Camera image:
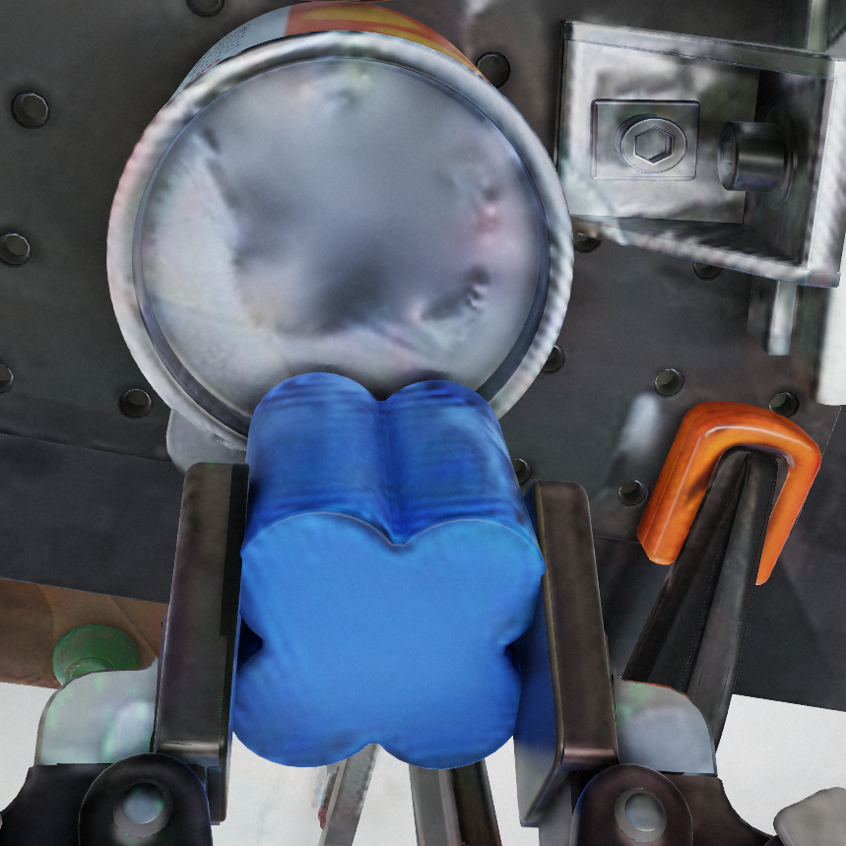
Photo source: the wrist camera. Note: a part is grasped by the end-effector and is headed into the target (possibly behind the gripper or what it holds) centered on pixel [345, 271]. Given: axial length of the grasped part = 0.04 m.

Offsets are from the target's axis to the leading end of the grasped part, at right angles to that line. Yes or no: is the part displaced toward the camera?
No
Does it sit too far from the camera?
Yes.
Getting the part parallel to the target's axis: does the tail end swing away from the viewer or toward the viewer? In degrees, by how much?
toward, 1°
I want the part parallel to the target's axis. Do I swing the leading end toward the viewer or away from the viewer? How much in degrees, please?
away, 1°
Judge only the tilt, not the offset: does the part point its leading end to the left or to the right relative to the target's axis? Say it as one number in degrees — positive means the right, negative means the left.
0
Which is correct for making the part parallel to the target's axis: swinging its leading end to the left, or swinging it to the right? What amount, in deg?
0°
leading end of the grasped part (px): (371, 488)
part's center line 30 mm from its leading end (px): (381, 601)
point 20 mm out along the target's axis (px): (350, 319)
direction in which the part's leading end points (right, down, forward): [-0.13, -0.40, 0.91]
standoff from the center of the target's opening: 1.2 mm
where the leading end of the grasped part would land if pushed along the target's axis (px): (370, 484)
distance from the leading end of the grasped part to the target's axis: 33.7 mm
